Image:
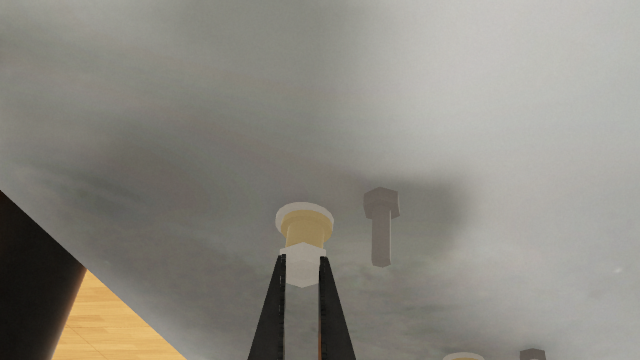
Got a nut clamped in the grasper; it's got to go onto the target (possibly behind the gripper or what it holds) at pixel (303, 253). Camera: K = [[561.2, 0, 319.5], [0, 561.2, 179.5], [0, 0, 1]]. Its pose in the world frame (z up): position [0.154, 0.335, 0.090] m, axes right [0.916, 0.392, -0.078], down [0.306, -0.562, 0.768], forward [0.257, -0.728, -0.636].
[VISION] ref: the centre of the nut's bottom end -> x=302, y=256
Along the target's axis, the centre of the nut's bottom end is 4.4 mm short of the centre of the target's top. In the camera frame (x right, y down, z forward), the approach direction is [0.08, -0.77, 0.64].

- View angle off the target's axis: 58°
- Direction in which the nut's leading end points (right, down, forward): [-0.01, -0.76, 0.65]
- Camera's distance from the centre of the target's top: 14.8 cm
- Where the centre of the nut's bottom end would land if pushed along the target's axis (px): x=304, y=242
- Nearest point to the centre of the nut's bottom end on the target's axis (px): x=301, y=267
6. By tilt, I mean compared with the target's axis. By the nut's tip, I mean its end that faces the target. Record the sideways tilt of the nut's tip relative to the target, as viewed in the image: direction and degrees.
Left, 5°
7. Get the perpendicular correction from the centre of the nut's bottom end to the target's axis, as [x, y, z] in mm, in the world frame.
[1.8, -4.9, 0.0]
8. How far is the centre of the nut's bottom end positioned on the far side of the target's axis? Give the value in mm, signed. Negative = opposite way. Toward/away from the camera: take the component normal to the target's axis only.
-5.2
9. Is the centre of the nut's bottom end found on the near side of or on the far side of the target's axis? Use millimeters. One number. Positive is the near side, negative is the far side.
5.2
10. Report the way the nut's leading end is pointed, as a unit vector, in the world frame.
[-0.08, -0.05, -1.00]
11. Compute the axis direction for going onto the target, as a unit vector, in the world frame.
[0.00, 0.00, -1.00]
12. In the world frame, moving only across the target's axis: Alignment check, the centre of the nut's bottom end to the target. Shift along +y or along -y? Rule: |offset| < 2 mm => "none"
-y
